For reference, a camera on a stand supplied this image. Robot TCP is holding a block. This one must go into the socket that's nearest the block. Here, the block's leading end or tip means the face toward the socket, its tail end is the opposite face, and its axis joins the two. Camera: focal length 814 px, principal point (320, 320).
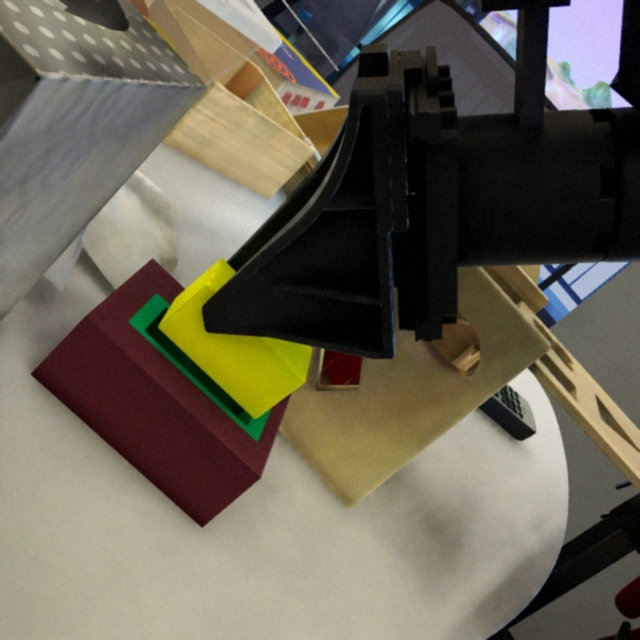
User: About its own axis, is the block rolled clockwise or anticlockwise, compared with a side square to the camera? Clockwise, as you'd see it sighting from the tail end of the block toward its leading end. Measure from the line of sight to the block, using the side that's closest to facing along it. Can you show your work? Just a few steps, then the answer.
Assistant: Across its leading end, its midline runs from (165, 312) to (260, 402)
Square to the camera, that would run from (171, 306) to (256, 410)
So it's rolled about 14° anticlockwise
Final answer: Anticlockwise
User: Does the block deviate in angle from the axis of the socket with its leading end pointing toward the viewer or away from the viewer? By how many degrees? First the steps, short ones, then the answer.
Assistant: Leading end at (214, 358)
10 mm back along its center line: (229, 345)
If it were straight, that would be at (229, 344)
The difference has a component of 0.4 px toward the viewer
At about 0.97 px/mm, that's 0.4 / 0.97 = 0.4 mm
Its tail end leans asin(0.4 / 10) = 2° that way, so its leading end points away from the viewer
Final answer: Away, 2°
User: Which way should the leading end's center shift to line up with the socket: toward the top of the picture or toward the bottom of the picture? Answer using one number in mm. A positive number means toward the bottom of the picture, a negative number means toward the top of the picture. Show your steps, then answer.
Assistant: Leading end at (214, 358), socket at (205, 365)
Gap along the axis ≈ 5.3 mm
Pushed straight in, it lands at (206, 366)
Its miss has a component of 1.2 px toward the bottom of the picture
Scale that way ≈ 2.26 px/mm
Offset = 1.2 / 2.26 = 0.5 mm
Final answer: -0.5
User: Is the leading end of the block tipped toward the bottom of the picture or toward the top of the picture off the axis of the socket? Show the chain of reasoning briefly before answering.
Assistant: Leading end at (214, 358)
10 mm back along its center line: (229, 345)
If it were straight, that would be at (229, 344)
The difference has a component of 1.5 px toward the bottom of the picture
At about 2.29 px/mm, that's 1.5 / 2.29 = 0.7 mm
Its tail end leans asin(0.7 / 10) = 4° that way, so its leading end points toward the top of the picture
Final answer: Up
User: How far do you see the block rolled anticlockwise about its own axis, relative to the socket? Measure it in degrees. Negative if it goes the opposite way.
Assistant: 5
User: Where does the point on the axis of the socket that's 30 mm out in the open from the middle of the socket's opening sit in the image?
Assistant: (251, 322)
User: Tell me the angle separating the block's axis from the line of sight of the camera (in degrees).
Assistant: 61°
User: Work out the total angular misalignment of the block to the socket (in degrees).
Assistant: 5°
